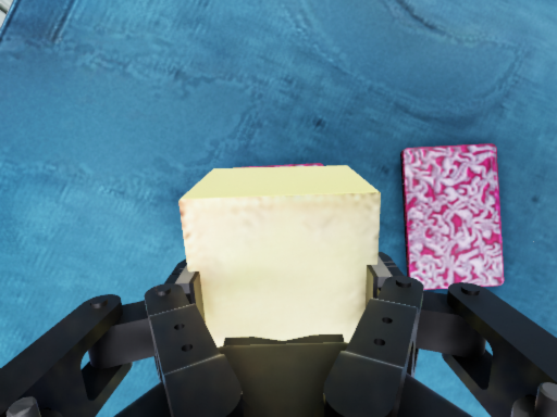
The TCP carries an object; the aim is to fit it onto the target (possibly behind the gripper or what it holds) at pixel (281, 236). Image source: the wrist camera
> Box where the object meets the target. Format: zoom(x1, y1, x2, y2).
zoom(170, 110, 440, 380)
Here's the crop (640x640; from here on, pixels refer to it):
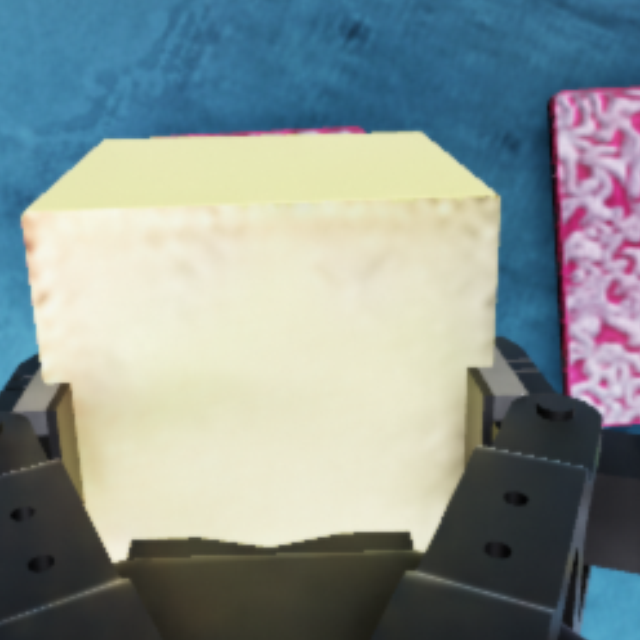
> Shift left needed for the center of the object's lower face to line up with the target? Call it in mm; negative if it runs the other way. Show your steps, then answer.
Leading end at [269, 289], target at [264, 300]
Gap along the axis ≈ 17.8 mm
Pushed straight on, it lands at [267, 285]
Its miss has a component of 3.2 px right
Scale that way ≈ 3.84 px/mm
Offset = 3.2 / 3.84 = 0.8 mm
Answer: 0.8
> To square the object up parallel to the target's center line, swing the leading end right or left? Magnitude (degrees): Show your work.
Leading end at [269, 289]
50 mm back along its center line: [273, 385]
If it were straight, that would be at [274, 307]
The difference has a component of 0.8 px left
At about 5.62 px/mm, that's 0.8 / 5.62 = 0.1 mm
Its rear end leans asin(0.1 / 50) = 0° that way
Answer: 0 degrees
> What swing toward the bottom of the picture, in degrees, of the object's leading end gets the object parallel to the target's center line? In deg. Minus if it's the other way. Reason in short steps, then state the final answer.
Leading end at [269, 289]
50 mm back along its center line: [273, 385]
If it were straight, that would be at [274, 307]
The difference has a component of 79.5 px toward the bottom of the picture
At about 5.6 px/mm, that's 79.5 / 5.6 = 14.2 mm
Its rear end leans asin(14.2 / 50) = 16° that way, so its leading end points toward the top of the picture
Answer: 16
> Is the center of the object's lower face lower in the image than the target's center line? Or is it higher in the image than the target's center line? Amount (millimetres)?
higher, 3.9 mm
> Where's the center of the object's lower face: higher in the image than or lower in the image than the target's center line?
higher
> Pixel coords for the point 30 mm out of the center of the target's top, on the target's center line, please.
[266, 310]
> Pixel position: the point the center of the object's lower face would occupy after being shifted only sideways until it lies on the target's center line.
[265, 306]
